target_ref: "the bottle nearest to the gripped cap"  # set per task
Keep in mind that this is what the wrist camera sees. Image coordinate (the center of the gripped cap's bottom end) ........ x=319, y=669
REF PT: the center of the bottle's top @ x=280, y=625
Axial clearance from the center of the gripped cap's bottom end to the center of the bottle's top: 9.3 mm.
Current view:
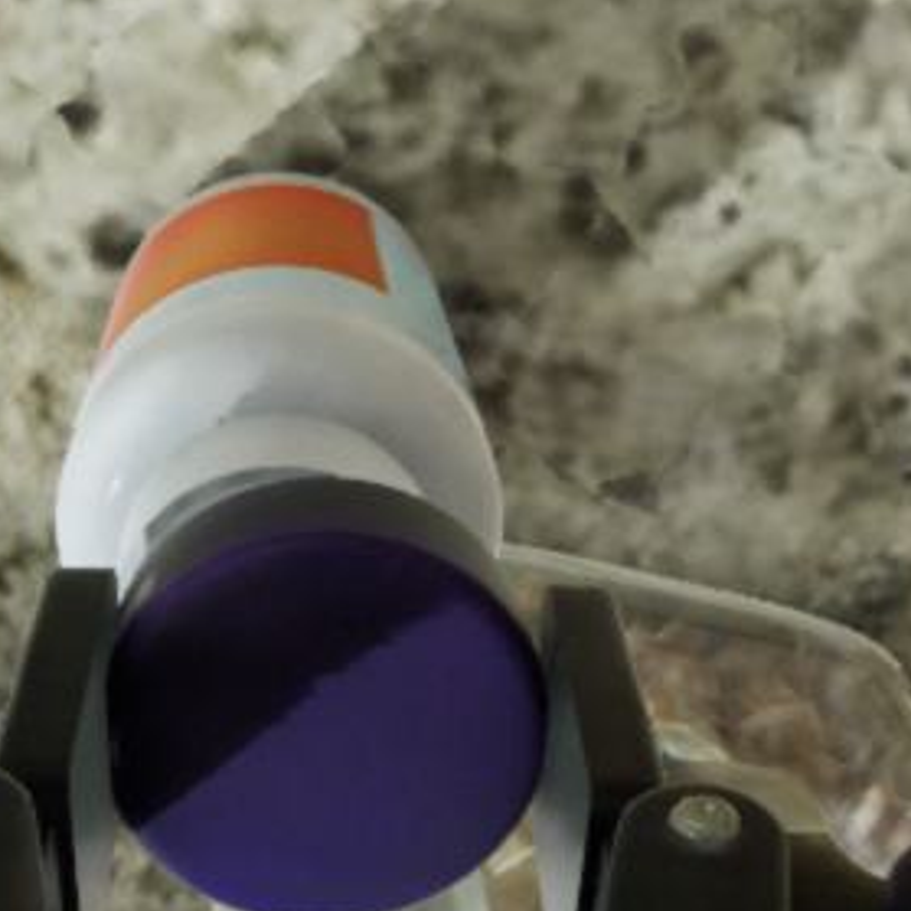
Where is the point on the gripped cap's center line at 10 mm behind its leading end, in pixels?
x=323, y=723
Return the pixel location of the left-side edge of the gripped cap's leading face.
x=109, y=676
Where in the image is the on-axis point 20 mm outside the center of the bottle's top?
x=281, y=727
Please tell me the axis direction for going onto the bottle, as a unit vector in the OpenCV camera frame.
[-0.05, -0.42, 0.91]
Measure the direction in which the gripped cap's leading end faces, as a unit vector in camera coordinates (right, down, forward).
[-0.07, -0.42, 0.91]
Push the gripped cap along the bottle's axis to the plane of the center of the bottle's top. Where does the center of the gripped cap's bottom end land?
x=317, y=625
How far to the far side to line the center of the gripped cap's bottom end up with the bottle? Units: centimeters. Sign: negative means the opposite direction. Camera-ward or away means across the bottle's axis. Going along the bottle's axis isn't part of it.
-0.01
